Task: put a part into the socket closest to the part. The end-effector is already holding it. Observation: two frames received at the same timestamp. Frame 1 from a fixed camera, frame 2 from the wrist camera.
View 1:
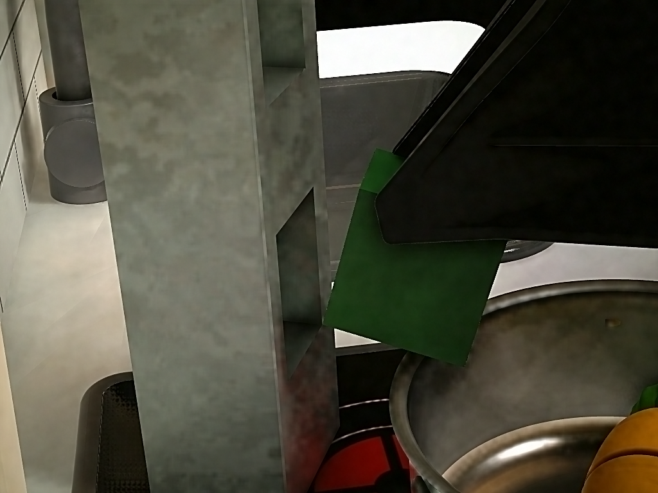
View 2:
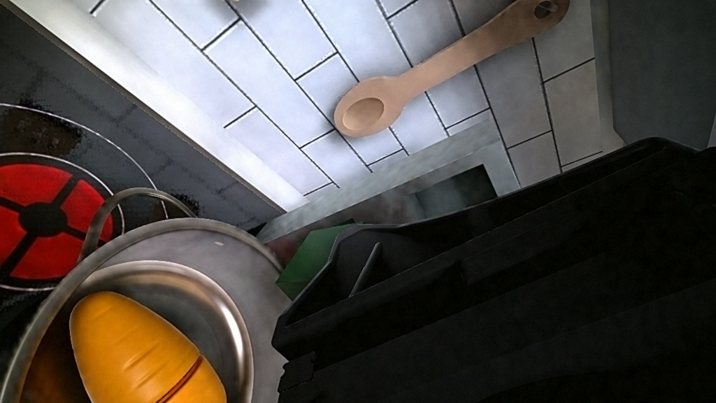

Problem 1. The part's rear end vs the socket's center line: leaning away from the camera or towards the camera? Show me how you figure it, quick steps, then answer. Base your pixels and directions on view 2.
If it were straight, the part would be seen about 38° from end-on
It's seen about 55° from end-on
Its rear end leans 55 - 38 = 17° away from the camera, so its leading end points towards the camera
Answer: Away
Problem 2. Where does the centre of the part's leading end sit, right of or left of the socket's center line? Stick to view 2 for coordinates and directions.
Right
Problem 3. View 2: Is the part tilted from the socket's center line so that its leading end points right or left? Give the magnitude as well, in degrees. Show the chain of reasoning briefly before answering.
Leading end at (348, 244)
10 mm back along its center line: (341, 257)
If it were straight, that would be at (344, 255)
The difference has a component of 1.9 px left
At about 1.9 px/mm, that's 1.9 / 1.9 = 1.0 mm
Its rear end leans asin(1.0 / 10) = 6° that way, so its leading end points right
Answer: 6 degrees right
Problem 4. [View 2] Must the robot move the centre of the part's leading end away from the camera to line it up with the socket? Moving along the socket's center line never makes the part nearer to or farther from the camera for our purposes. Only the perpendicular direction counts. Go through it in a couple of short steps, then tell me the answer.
View 2: leading end at (348, 244), socket at (336, 249)
View 1: leading end at (349, 235), socket at (300, 283)
Let g be the gap along the axis, d the offset away from view 2's camera, and s the offset to the right in view 2
s ≈ 5.5 mm
In view 2 it looks -5.5 mm out along the axis: 0.64 g + 0.77 d - 0.02 s = -5.5
In view 1 it looks 11.1 mm out along the axis: 0.95 g + 0.28 d + 0.11 s = 11.1
Solving: g = 17.4 mm, d = -21.4 mm
Answer: Yes
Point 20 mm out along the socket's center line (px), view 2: (326, 270)
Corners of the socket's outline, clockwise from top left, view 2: (295, 241), (352, 217), (378, 258), (322, 277)
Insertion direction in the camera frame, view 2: [0.21, -0.47, 0.86]
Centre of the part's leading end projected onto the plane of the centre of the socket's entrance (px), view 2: (355, 227)
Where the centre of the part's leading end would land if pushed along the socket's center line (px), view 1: (284, 230)
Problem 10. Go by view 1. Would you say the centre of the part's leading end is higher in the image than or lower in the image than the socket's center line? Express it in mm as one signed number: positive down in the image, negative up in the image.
-13.5
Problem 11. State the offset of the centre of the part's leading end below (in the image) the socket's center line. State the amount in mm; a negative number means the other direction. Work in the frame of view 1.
-13.5
